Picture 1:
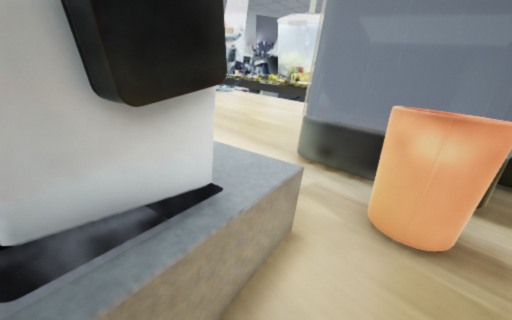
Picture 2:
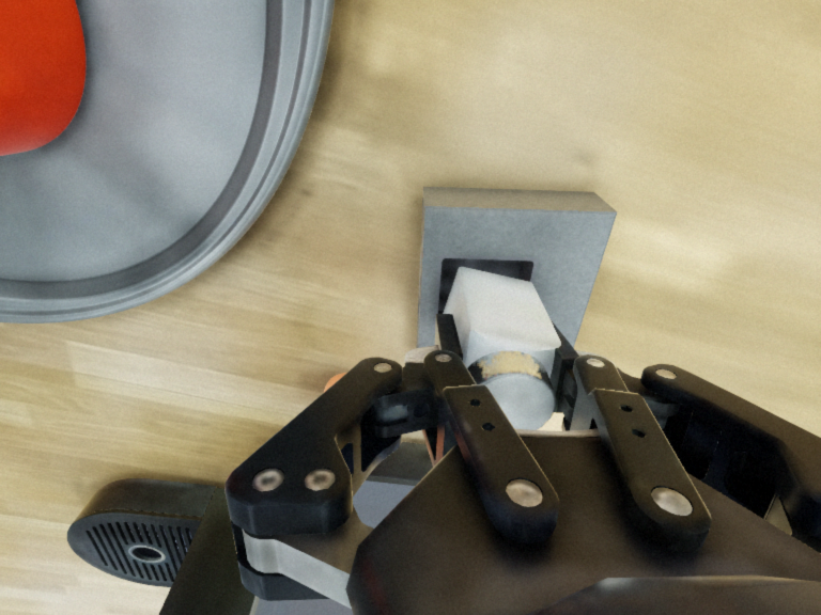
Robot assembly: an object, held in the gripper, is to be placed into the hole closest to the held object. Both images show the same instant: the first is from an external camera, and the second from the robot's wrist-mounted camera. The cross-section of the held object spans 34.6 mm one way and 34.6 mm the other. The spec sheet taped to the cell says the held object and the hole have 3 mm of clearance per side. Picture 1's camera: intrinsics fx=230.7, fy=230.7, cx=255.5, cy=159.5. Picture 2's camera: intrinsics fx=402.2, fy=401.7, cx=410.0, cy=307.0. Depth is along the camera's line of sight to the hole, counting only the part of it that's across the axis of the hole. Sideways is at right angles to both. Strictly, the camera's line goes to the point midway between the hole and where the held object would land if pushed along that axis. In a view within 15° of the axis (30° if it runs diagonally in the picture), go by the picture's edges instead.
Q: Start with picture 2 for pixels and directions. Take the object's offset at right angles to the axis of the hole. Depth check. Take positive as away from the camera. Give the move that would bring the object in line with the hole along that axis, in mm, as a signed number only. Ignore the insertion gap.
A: -2
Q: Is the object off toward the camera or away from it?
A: away
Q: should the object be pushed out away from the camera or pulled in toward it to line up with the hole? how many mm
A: pulled in toward the camera, 2 mm
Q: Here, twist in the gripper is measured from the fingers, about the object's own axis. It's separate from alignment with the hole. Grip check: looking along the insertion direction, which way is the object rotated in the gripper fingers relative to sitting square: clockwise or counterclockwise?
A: Clockwise
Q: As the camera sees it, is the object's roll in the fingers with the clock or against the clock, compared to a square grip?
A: with the clock
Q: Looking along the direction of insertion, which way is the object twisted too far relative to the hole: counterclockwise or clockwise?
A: clockwise
